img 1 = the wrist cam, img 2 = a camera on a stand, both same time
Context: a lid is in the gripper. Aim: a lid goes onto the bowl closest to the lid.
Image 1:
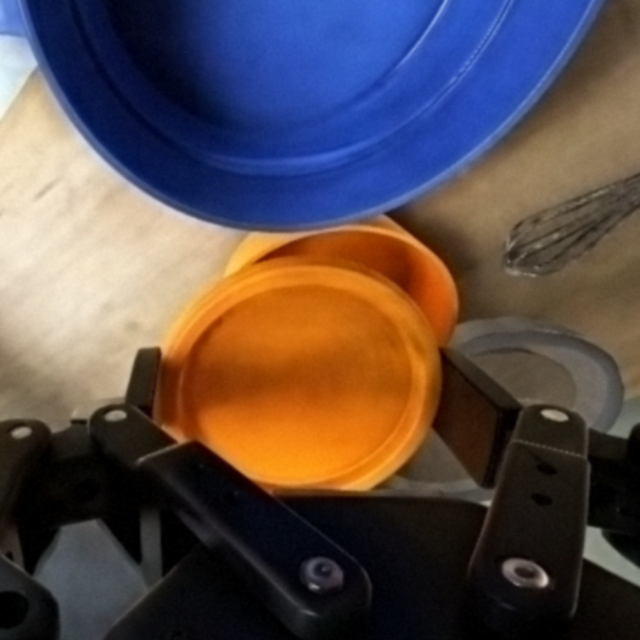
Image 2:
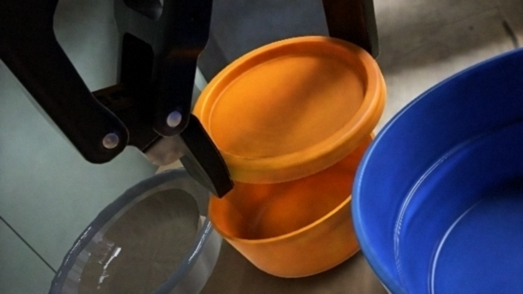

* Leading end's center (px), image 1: [294, 388]
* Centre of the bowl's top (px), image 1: [330, 332]
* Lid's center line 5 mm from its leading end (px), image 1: [297, 397]
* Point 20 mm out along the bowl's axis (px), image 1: [342, 376]
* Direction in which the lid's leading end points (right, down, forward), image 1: [0.03, -0.39, 0.92]
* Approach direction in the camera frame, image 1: [0.04, -0.62, 0.78]
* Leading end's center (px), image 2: [285, 106]
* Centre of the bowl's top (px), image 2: [288, 171]
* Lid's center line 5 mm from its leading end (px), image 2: [282, 96]
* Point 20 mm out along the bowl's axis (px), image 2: [267, 133]
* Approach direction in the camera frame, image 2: [0.44, 0.77, 0.47]
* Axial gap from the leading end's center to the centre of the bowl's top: 23.2 mm
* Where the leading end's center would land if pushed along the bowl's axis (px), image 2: [307, 150]
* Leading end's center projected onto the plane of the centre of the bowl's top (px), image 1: [285, 337]

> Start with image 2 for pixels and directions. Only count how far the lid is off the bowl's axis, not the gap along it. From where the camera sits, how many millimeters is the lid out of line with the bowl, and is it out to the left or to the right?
11.4 mm, to the right

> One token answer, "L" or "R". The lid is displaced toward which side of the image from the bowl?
R

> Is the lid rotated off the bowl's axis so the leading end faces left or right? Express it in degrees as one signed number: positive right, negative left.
-6

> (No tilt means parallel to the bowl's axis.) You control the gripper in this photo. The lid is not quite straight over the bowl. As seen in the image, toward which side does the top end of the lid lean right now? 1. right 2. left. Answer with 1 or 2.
1

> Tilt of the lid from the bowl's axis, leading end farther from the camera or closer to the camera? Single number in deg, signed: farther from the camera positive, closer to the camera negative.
15

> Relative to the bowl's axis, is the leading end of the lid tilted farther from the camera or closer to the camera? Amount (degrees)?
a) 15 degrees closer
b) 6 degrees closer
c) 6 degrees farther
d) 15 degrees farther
d

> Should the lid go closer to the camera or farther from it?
Closer

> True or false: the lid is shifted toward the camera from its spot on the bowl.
False
